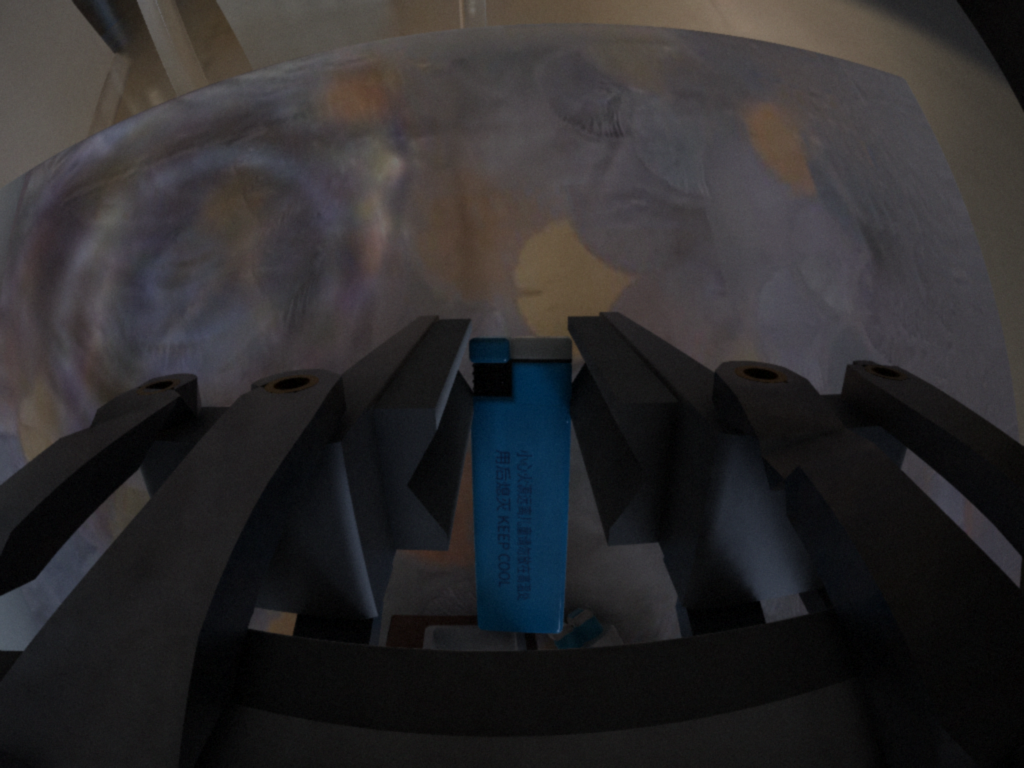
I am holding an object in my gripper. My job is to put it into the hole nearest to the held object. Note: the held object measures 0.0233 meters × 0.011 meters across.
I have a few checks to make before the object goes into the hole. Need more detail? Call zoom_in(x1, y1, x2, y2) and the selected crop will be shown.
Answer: zoom_in(350, 280, 820, 750)
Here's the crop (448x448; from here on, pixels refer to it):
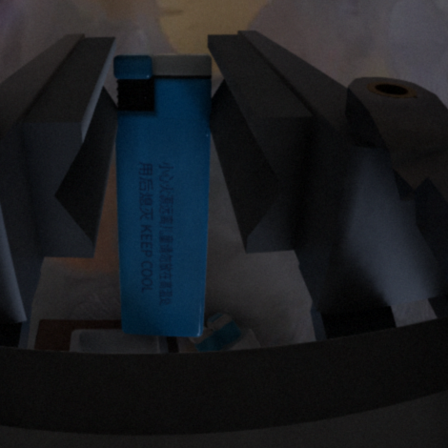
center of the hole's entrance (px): [118, 344]
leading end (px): [163, 326]
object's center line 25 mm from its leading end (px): [163, 254]
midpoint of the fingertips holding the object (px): [162, 79]
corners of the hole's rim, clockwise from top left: [79, 331], [157, 330], [160, 356], [77, 358]
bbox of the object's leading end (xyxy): [121, 314, 202, 339]
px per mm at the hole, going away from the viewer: 2.2
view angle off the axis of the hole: 46°

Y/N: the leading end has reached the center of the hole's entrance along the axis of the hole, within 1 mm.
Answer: no
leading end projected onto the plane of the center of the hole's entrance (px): [162, 346]

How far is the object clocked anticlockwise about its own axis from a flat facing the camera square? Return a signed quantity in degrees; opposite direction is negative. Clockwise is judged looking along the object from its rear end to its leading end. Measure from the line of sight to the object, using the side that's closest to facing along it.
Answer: -4

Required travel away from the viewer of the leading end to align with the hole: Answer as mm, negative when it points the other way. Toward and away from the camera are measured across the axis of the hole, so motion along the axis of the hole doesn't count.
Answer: 1.2

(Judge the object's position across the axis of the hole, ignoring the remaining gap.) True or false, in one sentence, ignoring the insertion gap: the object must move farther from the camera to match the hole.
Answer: True, it must move farther from the camera.

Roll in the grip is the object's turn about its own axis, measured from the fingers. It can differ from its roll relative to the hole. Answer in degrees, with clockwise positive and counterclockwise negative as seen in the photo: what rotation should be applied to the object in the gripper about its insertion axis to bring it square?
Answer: -5°

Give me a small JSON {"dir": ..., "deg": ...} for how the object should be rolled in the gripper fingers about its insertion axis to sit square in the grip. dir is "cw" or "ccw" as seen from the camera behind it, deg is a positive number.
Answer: {"dir": "ccw", "deg": 5}

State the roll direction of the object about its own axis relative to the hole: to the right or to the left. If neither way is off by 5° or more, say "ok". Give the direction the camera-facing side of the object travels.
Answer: left

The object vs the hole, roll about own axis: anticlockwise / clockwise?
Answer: clockwise

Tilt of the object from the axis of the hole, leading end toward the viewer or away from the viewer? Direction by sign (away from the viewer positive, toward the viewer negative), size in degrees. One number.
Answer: -4

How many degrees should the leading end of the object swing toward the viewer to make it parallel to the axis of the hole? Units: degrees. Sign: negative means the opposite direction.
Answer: -4
